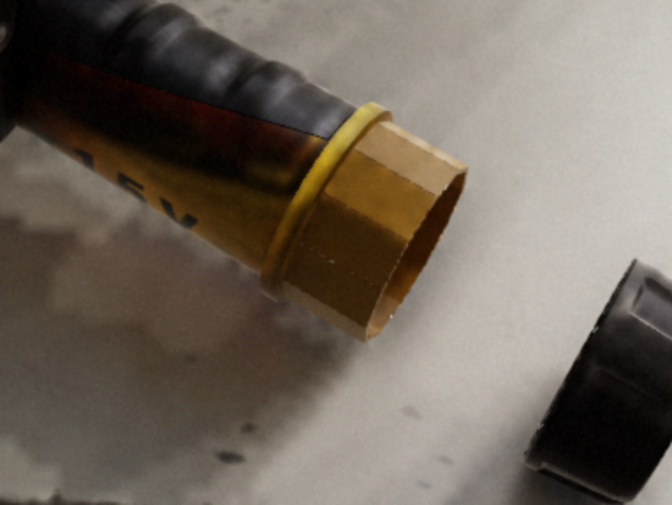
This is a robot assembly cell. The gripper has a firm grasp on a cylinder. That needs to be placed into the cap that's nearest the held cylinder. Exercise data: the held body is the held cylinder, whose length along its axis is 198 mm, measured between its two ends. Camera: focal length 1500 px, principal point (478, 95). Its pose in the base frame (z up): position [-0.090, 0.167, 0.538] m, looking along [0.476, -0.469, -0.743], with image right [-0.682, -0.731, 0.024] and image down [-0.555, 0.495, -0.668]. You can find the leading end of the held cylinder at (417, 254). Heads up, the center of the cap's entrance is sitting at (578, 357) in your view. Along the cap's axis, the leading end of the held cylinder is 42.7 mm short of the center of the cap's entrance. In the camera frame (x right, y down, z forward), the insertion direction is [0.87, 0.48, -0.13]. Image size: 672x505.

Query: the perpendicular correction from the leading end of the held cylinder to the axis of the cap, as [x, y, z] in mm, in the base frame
[0.5, 0.6, -3.1]

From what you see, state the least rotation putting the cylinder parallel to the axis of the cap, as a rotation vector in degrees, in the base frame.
[0, -1, 1]

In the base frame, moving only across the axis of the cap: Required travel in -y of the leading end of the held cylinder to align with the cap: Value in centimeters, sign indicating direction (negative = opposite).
-0.06

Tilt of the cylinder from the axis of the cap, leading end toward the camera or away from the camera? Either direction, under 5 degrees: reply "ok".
ok

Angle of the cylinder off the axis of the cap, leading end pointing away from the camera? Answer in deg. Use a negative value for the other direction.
-1
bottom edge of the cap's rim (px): (525, 452)
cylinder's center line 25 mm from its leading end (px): (323, 200)
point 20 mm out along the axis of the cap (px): (500, 312)
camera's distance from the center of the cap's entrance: 34.2 cm
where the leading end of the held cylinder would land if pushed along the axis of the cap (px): (583, 349)
